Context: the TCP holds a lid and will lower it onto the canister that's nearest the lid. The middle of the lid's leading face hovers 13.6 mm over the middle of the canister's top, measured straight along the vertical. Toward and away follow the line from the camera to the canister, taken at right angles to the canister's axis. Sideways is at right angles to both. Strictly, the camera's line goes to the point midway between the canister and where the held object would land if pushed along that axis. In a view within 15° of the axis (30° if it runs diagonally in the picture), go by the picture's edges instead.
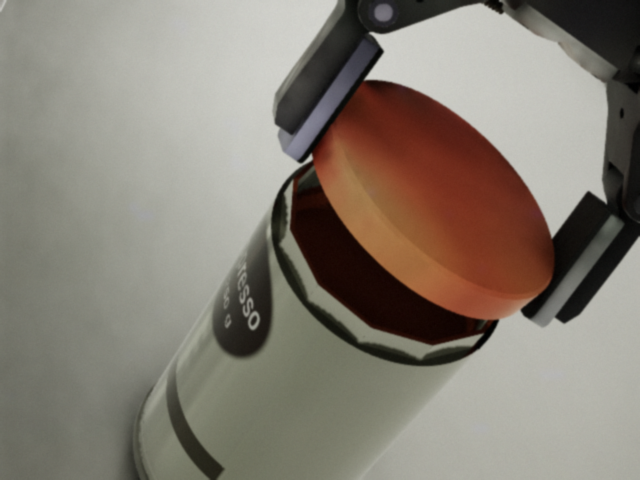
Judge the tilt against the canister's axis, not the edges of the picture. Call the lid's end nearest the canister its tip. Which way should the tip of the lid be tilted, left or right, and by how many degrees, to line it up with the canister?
Right, 6 degrees
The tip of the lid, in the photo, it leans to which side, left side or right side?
left
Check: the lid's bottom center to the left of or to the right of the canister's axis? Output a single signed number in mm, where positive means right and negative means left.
-0.5
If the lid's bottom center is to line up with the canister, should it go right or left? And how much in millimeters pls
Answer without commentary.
Right, 0.5 mm
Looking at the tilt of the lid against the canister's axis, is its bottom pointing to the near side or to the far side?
Near side
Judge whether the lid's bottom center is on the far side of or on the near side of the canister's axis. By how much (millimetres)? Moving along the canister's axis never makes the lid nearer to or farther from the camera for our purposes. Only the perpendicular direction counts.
Far side, 0.4 mm
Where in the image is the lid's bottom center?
[424, 207]
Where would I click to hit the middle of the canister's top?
[403, 237]
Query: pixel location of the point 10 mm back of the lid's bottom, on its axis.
[447, 184]
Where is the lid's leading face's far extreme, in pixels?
[458, 156]
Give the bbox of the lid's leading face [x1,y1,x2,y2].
[311, 103, 530, 319]
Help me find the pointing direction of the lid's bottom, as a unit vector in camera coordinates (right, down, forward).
[-0.58, 0.62, 0.53]
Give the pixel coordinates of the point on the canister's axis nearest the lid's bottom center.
[425, 209]
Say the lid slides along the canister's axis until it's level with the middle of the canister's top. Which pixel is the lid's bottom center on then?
[402, 236]
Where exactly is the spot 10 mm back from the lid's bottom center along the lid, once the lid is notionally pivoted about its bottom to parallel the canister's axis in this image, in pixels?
[440, 186]
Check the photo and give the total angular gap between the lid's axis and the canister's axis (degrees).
16°
